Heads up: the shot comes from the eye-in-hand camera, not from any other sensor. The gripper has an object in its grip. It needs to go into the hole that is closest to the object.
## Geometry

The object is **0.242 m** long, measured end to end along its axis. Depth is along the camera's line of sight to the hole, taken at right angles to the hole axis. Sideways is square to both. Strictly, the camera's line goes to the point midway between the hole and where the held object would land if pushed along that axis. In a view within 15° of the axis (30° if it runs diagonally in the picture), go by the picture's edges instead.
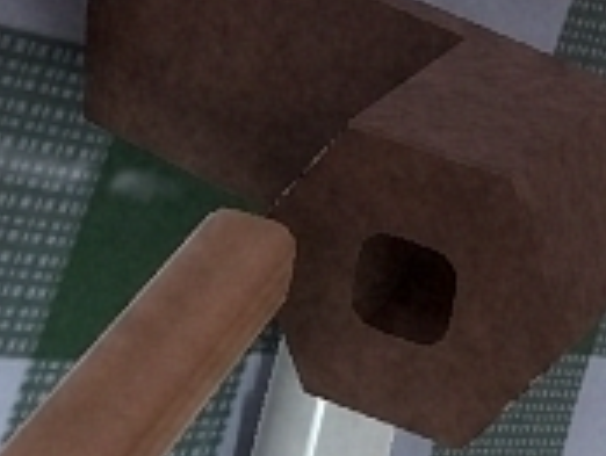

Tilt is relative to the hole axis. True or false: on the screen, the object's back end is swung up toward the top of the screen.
False
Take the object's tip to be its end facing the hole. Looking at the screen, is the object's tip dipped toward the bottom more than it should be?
No
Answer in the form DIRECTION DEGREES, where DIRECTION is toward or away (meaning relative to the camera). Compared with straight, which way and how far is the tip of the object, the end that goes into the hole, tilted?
away 4.9
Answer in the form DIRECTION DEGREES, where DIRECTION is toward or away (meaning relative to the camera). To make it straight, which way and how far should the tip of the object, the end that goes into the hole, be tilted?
toward 4.9
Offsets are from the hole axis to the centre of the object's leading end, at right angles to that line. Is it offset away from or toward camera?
Away
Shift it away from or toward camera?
Toward
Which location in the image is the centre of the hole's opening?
(403, 289)
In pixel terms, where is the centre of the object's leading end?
(251, 251)
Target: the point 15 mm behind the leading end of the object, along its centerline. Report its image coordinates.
(170, 349)
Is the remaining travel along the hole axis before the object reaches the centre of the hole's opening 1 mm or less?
no
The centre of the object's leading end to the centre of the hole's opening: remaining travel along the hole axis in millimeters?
5.6 mm
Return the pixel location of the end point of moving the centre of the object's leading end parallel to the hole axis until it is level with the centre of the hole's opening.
(290, 222)
